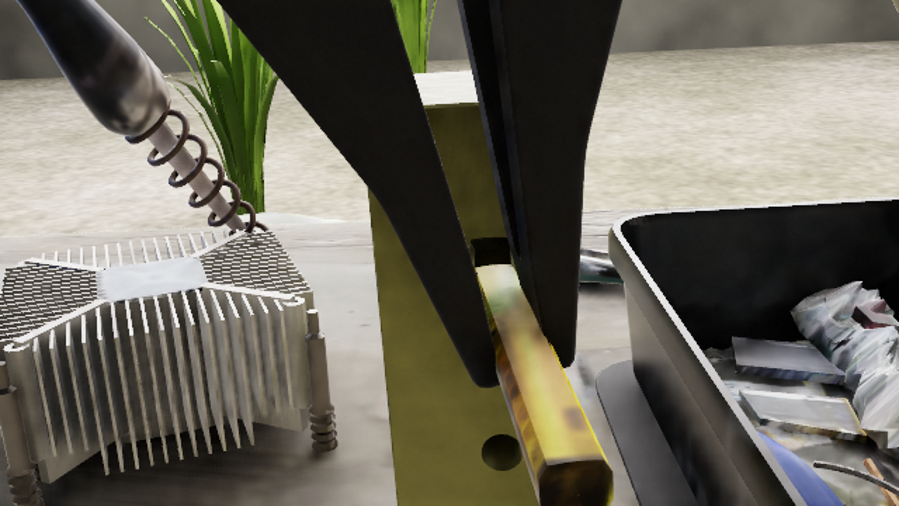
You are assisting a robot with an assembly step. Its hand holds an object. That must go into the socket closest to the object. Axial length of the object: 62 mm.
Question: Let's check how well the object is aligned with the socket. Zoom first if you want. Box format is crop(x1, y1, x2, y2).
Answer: crop(430, 190, 610, 370)
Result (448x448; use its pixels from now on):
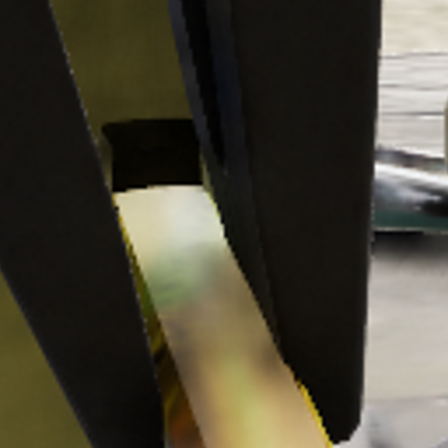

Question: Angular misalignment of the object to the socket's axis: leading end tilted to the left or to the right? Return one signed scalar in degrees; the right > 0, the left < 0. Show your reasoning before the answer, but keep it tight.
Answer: Leading end at (158, 230)
30 mm back along its center line: (236, 425)
If it were straight, that would be at (159, 436)
The difference has a component of 76.9 px to the right
At about 19.38 px/mm, that's 76.9 / 19.38 = 4.0 mm
Its back end leans asin(4.0 / 30) = 8° that way, so its leading end points to the left
So: -8

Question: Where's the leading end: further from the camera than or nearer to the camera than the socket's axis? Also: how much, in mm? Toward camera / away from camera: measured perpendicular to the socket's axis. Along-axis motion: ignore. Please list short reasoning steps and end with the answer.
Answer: Leading end at (158, 230), socket at (154, 171)
Gap along the axis ≈ 11.8 mm
Pushed straight in, it lands at (157, 168)
Its miss has a component of 2.7 px nearer to the camera
Scale that way ≈ 13.91 px/mm
Offset = 2.7 / 13.91 = 0.2 mm
So: Nearer, 0.2 mm

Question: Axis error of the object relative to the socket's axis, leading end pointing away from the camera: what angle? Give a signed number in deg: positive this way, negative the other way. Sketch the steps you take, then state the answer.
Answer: If it were straight, the object would be seen about 21° from end-on
It's seen about 21° from end-on
Its back end leans 21 - 21 = 0°
So: 0
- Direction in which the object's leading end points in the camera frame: [-0.09, -0.31, 0.95]
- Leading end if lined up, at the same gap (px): (154, 233)
